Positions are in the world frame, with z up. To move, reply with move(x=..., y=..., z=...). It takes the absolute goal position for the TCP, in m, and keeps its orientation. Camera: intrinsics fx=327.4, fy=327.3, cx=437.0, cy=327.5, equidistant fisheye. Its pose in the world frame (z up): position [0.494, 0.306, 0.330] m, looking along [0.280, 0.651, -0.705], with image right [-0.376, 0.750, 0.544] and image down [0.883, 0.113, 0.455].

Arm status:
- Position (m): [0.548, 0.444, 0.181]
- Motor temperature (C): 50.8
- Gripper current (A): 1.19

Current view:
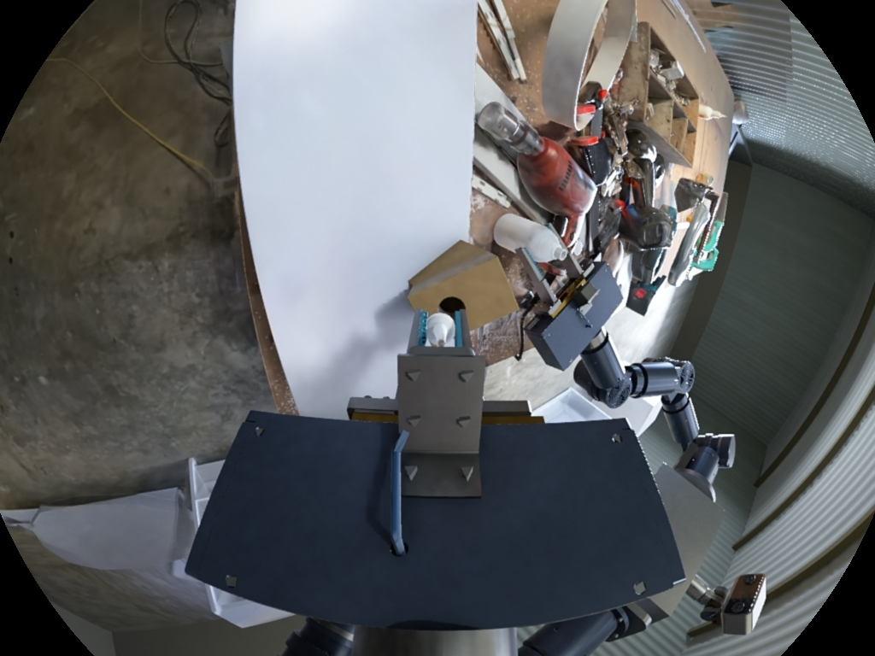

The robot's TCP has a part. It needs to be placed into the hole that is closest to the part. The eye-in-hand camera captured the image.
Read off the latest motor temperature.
50.8 C
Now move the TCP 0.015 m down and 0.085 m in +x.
move(x=0.633, y=0.444, z=0.166)
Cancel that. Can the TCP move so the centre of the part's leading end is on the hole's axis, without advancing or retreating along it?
move(x=0.542, y=0.449, z=0.185)
